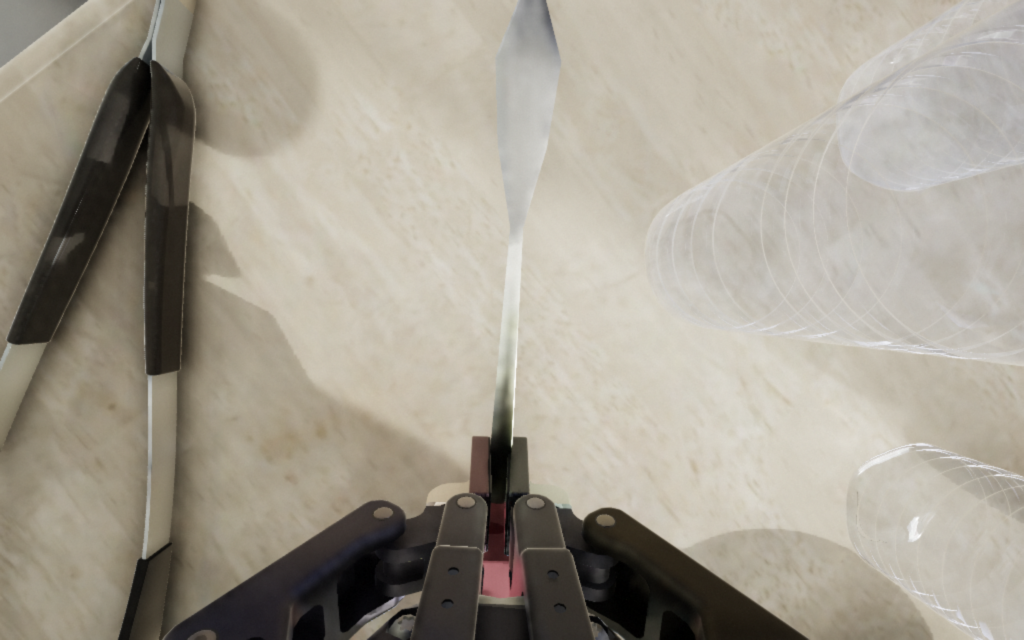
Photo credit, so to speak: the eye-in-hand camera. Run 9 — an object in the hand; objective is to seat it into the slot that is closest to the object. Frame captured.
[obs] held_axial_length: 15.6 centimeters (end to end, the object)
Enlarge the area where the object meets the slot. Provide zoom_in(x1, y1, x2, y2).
zoom_in(410, 440, 550, 580)
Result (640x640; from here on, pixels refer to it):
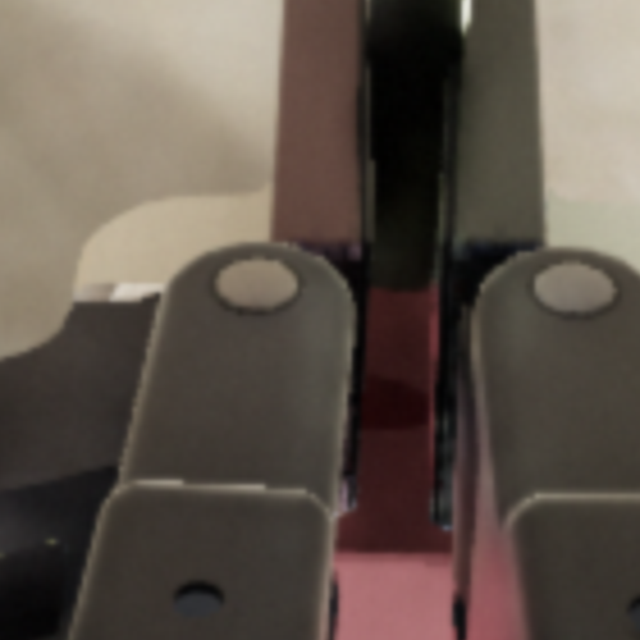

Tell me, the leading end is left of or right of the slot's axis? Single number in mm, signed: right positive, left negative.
2

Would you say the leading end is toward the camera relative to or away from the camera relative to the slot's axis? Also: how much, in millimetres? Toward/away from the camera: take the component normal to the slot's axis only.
Away, 2 mm

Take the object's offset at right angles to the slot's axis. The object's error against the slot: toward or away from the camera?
Away

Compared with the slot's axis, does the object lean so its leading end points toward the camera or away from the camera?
Toward
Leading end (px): [399, 287]
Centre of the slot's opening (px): [361, 400]
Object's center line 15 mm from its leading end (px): [411, 106]
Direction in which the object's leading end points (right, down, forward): [-0.07, 0.97, 0.23]

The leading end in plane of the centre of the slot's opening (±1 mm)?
No
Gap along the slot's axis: 9 mm
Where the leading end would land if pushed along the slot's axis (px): [391, 388]
